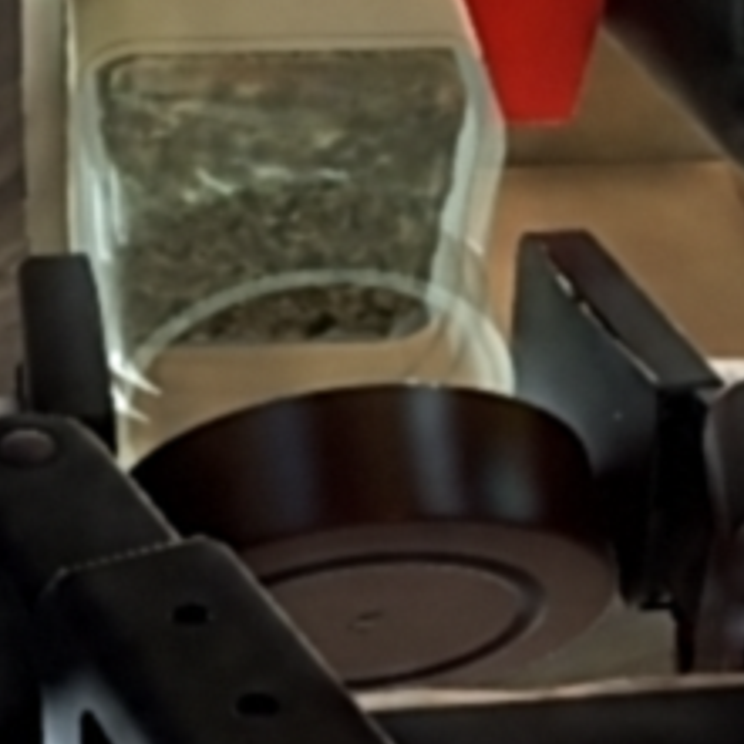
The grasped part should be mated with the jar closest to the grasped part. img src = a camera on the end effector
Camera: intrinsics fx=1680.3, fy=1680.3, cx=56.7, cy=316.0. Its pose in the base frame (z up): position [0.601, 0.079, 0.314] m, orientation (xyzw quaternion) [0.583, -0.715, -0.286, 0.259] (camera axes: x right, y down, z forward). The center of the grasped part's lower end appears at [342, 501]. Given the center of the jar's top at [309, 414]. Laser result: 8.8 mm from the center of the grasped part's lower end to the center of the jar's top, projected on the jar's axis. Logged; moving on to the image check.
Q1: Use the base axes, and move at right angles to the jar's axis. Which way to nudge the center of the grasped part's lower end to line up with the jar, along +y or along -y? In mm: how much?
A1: 1.6 mm +y
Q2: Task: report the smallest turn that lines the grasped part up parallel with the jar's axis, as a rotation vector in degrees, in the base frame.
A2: [1, 12, 0]
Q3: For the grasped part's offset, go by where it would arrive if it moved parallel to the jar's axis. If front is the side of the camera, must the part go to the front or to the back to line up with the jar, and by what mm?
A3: To the front, 2.8 mm.
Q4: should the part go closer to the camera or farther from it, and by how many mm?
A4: closer to the camera, 2.8 mm
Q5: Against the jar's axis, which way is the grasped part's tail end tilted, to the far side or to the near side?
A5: Far side
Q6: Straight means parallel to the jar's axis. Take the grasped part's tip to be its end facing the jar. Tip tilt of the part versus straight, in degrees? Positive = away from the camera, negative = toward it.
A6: -12°
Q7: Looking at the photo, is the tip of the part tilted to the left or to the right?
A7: To the right.
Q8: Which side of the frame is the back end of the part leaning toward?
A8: Left
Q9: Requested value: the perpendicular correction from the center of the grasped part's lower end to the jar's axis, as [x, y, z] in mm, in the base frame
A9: [2.7, 1.6, 0.0]
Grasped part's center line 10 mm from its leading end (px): [359, 602]
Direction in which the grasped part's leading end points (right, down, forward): [-0.05, -0.84, 0.54]
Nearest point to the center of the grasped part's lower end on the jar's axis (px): [323, 486]
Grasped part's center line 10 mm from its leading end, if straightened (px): [360, 591]
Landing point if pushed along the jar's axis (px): [328, 429]
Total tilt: 12°
